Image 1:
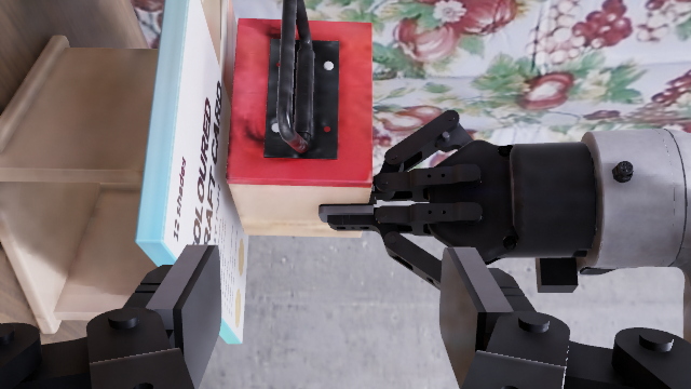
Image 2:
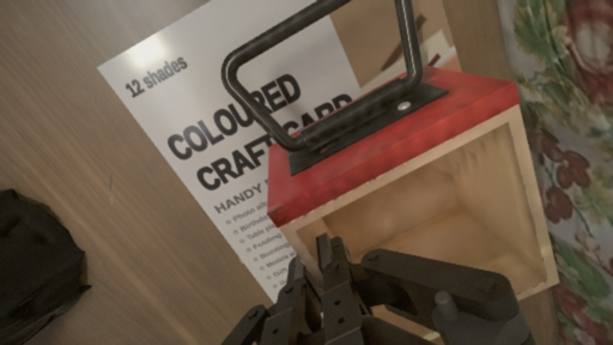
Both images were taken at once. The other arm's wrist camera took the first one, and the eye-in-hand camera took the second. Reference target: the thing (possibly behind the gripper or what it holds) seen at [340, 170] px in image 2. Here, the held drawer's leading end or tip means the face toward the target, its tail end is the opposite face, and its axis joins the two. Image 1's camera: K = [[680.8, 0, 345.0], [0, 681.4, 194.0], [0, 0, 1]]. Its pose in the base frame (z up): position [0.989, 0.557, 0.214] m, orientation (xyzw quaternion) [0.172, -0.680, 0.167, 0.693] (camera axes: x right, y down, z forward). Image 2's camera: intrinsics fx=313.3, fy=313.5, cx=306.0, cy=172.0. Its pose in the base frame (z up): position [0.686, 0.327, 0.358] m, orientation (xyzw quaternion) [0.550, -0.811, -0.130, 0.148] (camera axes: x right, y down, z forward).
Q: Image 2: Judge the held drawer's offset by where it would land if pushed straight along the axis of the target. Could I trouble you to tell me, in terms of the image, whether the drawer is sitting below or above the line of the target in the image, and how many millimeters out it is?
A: Below, 3.0 mm
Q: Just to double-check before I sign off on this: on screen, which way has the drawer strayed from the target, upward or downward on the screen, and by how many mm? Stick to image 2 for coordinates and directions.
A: Downward, 3.0 mm
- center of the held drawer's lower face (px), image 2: (375, 176)
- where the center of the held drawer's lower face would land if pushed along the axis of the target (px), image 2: (372, 173)
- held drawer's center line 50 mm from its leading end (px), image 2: (400, 210)
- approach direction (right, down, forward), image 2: [-0.10, -0.37, 0.92]
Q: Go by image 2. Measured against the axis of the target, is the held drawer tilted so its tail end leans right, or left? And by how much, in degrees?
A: right, 0.3 degrees
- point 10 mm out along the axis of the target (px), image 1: (241, 153)
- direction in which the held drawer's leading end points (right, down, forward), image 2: [-0.10, -0.40, 0.91]
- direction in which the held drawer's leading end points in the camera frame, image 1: [-1.00, -0.03, -0.04]
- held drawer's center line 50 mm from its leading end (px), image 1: (311, 137)
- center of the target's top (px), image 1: (226, 153)
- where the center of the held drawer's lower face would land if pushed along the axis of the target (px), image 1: (231, 134)
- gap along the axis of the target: 7.4 mm
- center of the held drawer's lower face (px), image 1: (241, 135)
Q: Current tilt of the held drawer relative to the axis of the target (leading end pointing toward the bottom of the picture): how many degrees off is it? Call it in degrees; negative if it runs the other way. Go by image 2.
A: -1.4
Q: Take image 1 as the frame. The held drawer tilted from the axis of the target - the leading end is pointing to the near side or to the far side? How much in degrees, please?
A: near side, 1.1 degrees
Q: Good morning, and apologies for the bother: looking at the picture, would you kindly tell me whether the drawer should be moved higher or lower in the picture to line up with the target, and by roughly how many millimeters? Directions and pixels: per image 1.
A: Lower, by 13.2 mm
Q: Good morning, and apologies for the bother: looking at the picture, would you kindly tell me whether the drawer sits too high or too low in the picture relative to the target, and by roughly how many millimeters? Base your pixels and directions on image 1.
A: Too high, by 13.2 mm
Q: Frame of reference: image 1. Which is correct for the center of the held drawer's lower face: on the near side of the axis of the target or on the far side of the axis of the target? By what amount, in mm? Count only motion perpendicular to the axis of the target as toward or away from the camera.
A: far side, 22.0 mm
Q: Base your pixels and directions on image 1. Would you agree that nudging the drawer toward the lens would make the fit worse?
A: No
